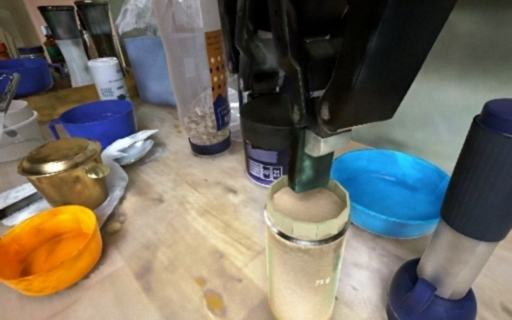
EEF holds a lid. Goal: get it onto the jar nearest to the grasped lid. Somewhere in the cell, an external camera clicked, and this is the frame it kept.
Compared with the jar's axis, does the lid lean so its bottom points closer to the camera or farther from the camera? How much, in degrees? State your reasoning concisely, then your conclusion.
If it were straight, the lid would be seen about 65° from end-on
It's seen about 65° from end-on
Its tail end leans 65 - 65 = 0°
Answer: 0°
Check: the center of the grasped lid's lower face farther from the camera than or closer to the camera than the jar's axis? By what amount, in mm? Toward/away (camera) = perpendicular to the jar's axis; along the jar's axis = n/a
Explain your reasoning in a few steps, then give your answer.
Bottom at [284, 129], jar at [307, 195]
Gap along the axis ≈ 26.6 mm
Pushed straight on, it lands at [283, 168]
Its miss has a component of 25.0 px farther from the camera
Scale that way ≈ 1.02 px/mm
Offset = 25.0 / 1.02 = 24.5 mm
Answer: farther, 24.5 mm
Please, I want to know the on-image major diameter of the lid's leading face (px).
89 px
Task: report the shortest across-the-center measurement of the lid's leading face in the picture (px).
38 px
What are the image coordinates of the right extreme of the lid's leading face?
[329, 131]
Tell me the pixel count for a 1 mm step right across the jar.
1.9
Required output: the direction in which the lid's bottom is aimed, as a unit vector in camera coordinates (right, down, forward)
[0.03, 0.85, 0.53]
